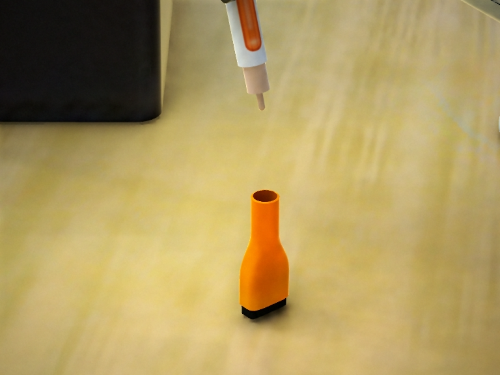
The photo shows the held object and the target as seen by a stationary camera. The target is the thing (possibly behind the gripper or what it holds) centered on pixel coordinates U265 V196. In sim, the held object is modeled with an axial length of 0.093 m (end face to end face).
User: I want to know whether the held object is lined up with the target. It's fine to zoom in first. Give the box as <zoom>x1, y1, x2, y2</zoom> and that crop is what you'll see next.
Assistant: <zoom>150, 0, 420, 270</zoom>
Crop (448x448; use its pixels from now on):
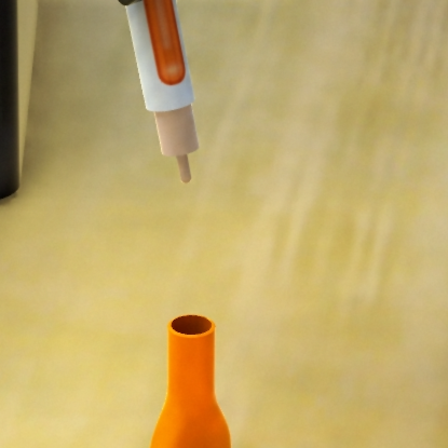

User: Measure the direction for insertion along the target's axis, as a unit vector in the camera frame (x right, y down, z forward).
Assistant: [0.00, 0.88, 0.47]

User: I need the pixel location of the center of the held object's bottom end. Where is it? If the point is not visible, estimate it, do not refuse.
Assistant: [186, 183]

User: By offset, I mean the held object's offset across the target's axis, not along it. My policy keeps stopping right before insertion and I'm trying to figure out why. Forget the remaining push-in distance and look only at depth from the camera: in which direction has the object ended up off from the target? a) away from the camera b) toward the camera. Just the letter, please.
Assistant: b

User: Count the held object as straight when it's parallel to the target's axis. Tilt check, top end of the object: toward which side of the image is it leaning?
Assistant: Left

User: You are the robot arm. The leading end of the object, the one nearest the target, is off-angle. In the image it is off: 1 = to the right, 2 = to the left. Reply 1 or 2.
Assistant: 1

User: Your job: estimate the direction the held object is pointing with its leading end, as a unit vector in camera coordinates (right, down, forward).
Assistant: [0.18, 0.92, 0.34]

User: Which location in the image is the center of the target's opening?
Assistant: [191, 325]

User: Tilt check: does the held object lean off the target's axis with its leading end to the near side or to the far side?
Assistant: near side

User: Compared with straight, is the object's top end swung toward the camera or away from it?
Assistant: The top end is swung away from the camera.

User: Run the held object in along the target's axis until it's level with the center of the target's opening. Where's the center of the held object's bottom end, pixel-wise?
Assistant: [185, 331]

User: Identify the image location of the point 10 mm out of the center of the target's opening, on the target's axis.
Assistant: [191, 283]

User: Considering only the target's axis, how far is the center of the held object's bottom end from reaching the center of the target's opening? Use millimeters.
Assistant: 35 mm
